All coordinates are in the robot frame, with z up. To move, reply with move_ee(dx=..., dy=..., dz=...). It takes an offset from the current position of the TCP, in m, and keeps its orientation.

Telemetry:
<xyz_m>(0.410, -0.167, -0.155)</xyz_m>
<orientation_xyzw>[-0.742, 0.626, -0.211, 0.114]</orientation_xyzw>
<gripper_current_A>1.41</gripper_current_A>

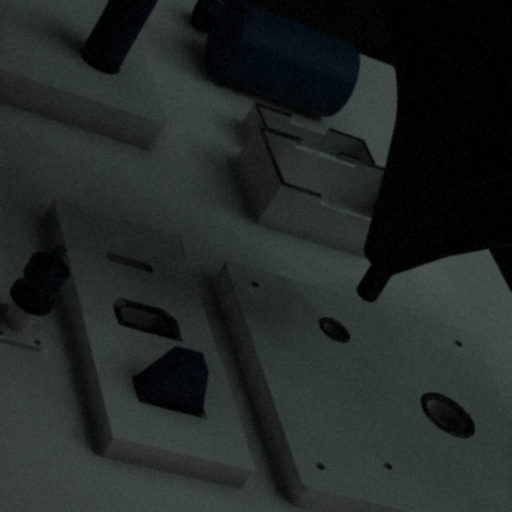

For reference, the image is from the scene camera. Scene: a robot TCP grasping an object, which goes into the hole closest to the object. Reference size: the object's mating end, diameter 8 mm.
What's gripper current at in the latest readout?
1.41 A

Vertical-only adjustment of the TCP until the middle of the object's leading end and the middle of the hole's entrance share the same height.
move_ee(dx=0.000, dy=0.000, dz=-0.020)
